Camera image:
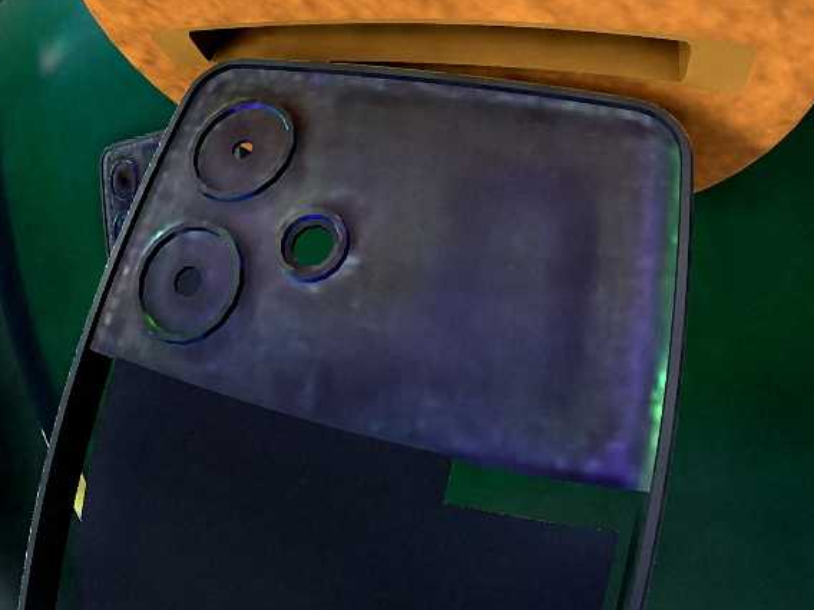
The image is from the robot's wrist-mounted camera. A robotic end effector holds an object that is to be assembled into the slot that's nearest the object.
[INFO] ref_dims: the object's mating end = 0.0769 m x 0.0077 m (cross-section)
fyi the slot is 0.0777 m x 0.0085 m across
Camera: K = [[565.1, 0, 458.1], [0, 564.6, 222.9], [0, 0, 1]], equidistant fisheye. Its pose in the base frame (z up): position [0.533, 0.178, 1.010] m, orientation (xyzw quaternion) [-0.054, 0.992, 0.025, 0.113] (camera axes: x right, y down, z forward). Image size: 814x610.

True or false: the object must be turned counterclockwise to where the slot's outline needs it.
True
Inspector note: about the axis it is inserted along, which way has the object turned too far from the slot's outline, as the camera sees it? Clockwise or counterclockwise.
clockwise
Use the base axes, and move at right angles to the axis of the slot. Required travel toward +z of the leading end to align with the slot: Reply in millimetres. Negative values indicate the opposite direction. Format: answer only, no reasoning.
4.9
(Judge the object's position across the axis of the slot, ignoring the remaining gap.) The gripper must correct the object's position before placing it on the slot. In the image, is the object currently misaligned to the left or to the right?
To the right
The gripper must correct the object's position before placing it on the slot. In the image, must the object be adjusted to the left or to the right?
To the left
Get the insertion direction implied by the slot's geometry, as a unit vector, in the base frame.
[0.00, -0.89, -0.45]
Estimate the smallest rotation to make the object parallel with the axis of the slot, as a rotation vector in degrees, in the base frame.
[0, 0, 1]
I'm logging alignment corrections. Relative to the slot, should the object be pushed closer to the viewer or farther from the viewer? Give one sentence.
It should be pushed closer to the viewer.
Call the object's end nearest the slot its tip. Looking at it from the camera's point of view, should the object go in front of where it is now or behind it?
front
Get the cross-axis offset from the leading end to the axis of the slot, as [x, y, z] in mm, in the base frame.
[2.1, -2.5, 4.9]
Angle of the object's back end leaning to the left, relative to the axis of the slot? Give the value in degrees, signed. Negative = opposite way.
1
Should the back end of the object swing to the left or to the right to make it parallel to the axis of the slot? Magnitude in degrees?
1 degree right
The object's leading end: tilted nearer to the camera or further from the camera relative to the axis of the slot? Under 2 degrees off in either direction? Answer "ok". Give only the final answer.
ok
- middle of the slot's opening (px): (409, 43)
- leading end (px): (427, 81)
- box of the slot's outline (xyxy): [185, 31, 693, 83]
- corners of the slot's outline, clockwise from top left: (185, 31), (693, 42), (683, 83), (208, 62)
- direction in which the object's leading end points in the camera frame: [0.21, -0.90, 0.38]
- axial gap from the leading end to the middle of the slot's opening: 2.5 mm
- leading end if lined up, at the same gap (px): (405, 56)
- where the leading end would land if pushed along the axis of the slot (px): (431, 68)
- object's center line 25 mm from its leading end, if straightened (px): (384, 236)
